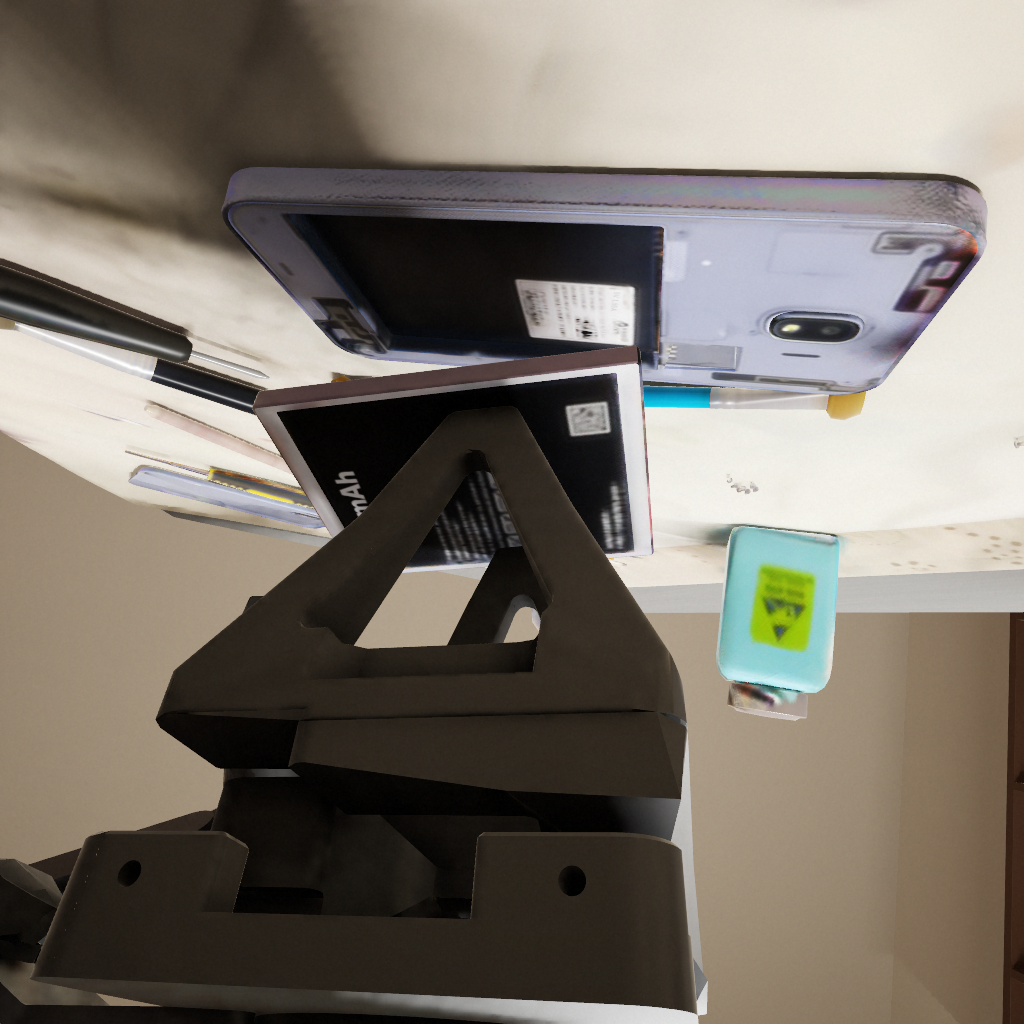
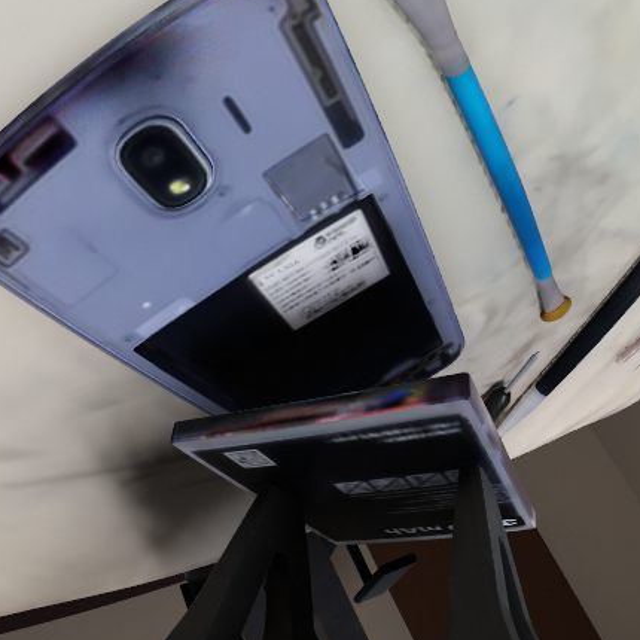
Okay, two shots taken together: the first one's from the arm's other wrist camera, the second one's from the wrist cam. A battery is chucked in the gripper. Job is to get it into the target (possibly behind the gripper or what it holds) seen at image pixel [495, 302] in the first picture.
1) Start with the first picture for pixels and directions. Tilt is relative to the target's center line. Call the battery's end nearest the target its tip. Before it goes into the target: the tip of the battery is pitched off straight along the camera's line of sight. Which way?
Away from the lens

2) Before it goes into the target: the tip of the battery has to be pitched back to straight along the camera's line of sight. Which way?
Toward the lens

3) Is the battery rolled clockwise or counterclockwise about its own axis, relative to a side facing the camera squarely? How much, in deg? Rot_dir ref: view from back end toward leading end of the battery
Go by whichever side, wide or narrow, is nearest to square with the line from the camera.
counterclockwise, 17°

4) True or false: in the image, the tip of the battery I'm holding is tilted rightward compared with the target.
False

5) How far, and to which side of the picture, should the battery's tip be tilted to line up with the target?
3° to the right

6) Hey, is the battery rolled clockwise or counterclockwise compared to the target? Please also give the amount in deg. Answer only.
counterclockwise, 3°

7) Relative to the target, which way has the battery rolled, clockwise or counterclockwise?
counterclockwise
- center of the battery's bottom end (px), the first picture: x=474, y=472
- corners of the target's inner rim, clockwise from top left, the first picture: x=282, y=212, x=665, y=225, x=659, y=370, x=388, y=350
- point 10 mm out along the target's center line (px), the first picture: x=489, y=340
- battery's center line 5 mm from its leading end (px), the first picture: x=472, y=488
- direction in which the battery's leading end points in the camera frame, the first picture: [0.04, -0.77, 0.63]
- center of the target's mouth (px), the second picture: x=315, y=346
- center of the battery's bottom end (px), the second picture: x=381, y=478
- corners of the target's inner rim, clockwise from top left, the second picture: x=129, y=350, x=374, y=190, x=444, y=343, x=280, y=442
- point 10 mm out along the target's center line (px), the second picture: x=329, y=374
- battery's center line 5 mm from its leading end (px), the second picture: x=381, y=497
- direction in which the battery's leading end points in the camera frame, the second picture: [0.06, -0.82, 0.57]
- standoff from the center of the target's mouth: 43 mm
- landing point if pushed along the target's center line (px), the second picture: x=313, y=342
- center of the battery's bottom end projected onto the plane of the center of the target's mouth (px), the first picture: x=503, y=303

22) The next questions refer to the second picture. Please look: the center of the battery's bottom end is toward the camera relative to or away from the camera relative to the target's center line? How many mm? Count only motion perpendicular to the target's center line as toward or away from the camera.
toward, 2 mm

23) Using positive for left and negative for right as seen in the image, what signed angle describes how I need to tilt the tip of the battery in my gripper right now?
27°

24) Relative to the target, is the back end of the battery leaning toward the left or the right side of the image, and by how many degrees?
Toward the left side, 27 degrees
